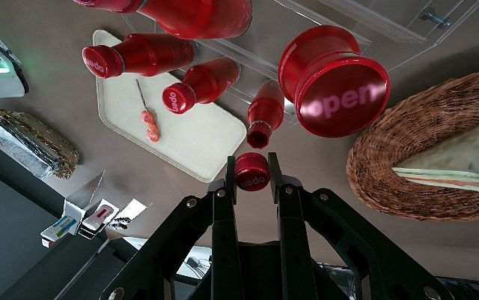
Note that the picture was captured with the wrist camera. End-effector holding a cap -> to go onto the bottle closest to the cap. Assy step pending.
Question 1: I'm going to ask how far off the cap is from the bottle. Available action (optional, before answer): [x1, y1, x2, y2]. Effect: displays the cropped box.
[190, 100, 290, 200]
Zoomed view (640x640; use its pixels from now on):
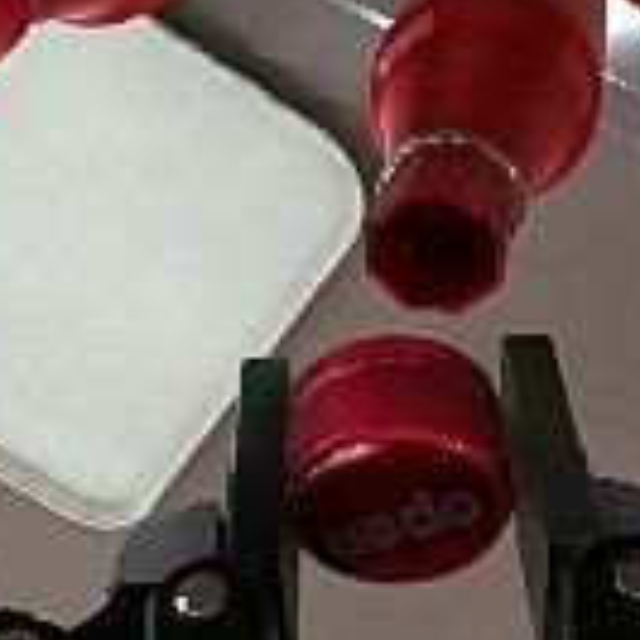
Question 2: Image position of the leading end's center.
(392, 421)
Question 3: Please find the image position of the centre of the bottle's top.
(434, 255)
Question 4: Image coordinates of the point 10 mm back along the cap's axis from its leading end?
(395, 473)
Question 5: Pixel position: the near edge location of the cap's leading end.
(416, 335)
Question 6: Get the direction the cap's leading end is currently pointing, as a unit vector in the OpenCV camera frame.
[0.02, -0.58, 0.82]
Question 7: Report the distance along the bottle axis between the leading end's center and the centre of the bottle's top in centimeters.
3.6 cm
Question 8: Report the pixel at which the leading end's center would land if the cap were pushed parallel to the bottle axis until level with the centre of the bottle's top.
(435, 277)
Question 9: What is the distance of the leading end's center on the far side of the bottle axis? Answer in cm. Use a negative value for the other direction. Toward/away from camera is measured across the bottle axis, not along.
0.4
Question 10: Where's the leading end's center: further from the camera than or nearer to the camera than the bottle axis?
Further
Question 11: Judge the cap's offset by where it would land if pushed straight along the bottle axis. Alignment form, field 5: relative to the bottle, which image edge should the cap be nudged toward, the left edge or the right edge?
Left edge
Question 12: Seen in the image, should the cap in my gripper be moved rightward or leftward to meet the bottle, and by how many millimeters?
Leftward, 1 mm
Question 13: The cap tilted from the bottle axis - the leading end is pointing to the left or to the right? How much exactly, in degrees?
Left, 13°
